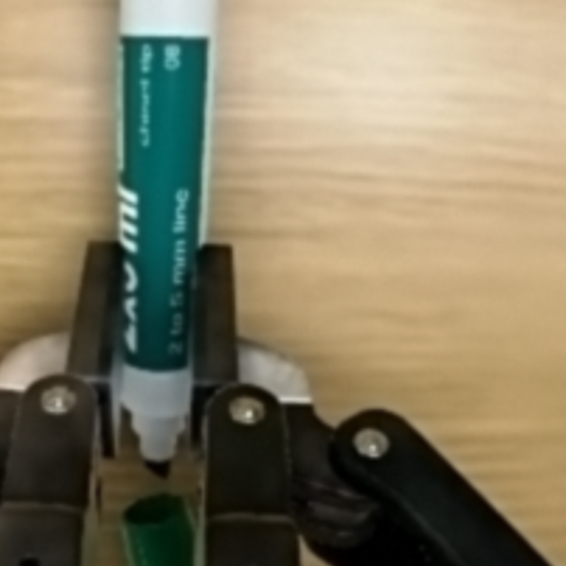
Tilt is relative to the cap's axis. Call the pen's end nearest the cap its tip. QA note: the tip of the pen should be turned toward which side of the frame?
Right

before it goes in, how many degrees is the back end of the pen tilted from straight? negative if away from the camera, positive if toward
+9°

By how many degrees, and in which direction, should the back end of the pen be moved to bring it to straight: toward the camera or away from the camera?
9°, away from the camera

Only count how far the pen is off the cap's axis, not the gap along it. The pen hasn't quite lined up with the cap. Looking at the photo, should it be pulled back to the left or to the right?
It should be pulled back to the left.

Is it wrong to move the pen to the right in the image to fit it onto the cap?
Yes

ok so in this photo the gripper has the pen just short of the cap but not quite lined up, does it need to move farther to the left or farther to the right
farther to the left
